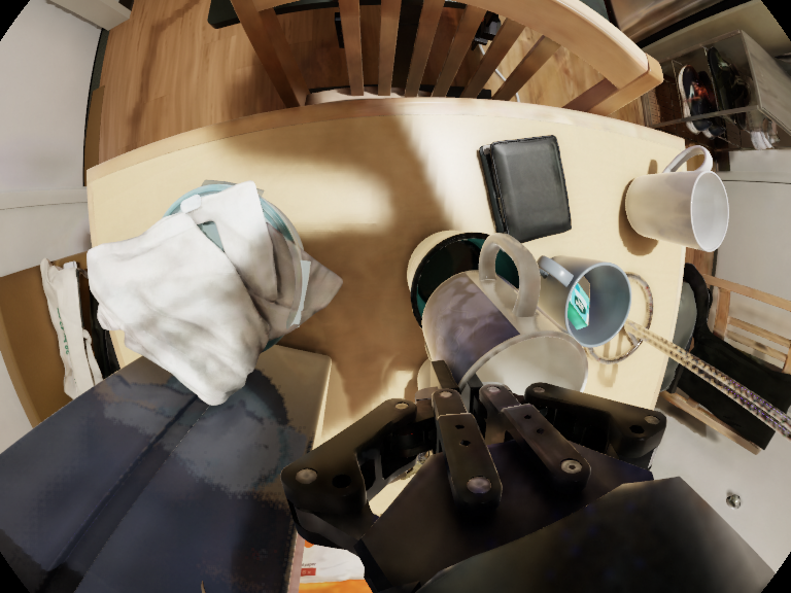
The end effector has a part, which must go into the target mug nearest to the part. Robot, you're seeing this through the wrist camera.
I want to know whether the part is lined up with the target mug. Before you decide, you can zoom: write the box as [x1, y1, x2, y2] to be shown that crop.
[340, 180, 570, 410]
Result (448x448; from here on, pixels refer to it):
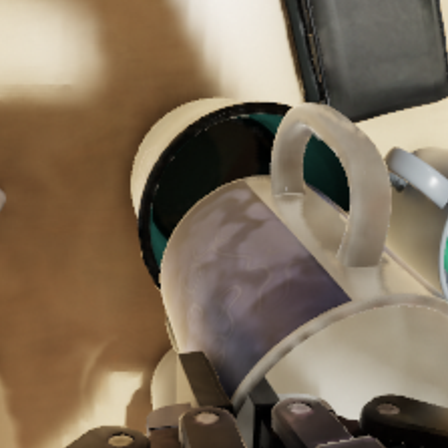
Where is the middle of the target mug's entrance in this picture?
(259, 224)
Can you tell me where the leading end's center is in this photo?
(257, 269)
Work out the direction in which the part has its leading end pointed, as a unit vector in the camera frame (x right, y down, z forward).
[-0.09, -0.38, 0.92]
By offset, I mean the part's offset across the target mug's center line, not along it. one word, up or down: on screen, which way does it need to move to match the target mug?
up
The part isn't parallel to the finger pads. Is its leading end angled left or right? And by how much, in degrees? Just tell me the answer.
2 degrees left
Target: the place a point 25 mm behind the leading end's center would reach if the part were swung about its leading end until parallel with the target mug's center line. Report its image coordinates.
(277, 292)
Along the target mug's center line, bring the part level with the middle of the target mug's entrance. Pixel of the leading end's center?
(236, 243)
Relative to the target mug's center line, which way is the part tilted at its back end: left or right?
right
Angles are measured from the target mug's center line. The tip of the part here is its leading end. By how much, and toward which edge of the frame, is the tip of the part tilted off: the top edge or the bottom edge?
8° toward the top edge
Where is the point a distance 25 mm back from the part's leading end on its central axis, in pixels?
(279, 301)
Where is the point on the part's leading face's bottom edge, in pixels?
(246, 352)
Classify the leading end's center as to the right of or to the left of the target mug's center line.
left
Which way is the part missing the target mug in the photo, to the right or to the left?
It's missing it to the left.
